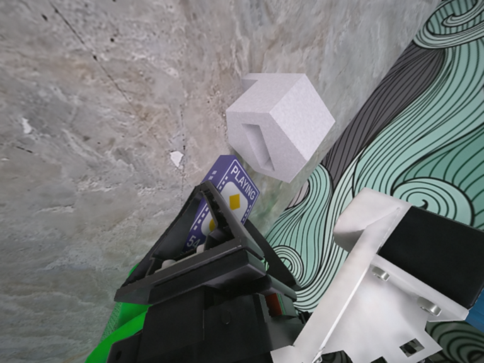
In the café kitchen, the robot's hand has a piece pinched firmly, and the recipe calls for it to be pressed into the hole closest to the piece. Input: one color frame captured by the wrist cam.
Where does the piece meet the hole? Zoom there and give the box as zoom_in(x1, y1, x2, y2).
zoom_in(120, 100, 310, 290)
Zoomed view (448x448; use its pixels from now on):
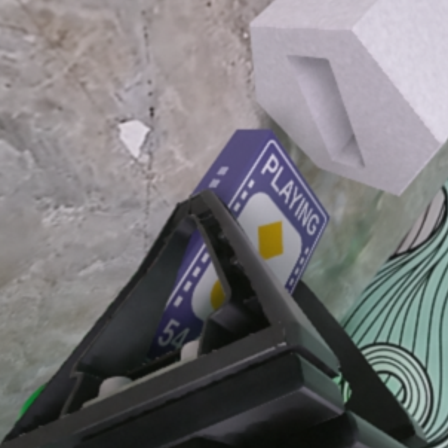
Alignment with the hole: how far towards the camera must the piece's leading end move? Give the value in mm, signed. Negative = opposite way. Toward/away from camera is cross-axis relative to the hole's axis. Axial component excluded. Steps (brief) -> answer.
Leading end at (287, 176), hole at (330, 118)
Gap along the axis ≈ 27.5 mm
Pushed straight in, it lands at (322, 134)
Its miss has a component of 17.0 px farther from the camera
Scale that way ≈ 1.11 px/mm
Offset = 17.0 / 1.11 = 15.3 mm
Answer: +15.3
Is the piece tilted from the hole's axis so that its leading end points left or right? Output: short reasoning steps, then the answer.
Leading end at (287, 176)
50 mm back along its center line: (231, 274)
If it were straight, that would be at (213, 264)
The difference has a component of 19.2 px right
At about 2.5 px/mm, that's 19.2 / 2.5 = 7.7 mm
Its tail end leans asin(7.7 / 50) = 9° that way, so its leading end points left
Answer: Left
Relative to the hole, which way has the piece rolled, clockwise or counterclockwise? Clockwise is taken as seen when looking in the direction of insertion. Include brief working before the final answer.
Across its leading end, its midline runs from (253, 128) to (314, 214)
Matched to the hole, that would run from (258, 128) to (310, 213)
So it's rolled about 5° counterclockwise
Answer: Counterclockwise
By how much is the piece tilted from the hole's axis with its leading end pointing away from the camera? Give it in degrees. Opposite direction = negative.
+8
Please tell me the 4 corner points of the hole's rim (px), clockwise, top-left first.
(285, 54), (328, 58), (367, 171), (331, 160)
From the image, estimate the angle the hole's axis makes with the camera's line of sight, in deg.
59
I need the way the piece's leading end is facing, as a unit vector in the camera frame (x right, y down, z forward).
[0.44, -0.79, 0.43]
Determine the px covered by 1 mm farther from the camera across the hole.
1.2
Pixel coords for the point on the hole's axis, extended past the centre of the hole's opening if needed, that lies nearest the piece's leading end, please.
(292, 163)
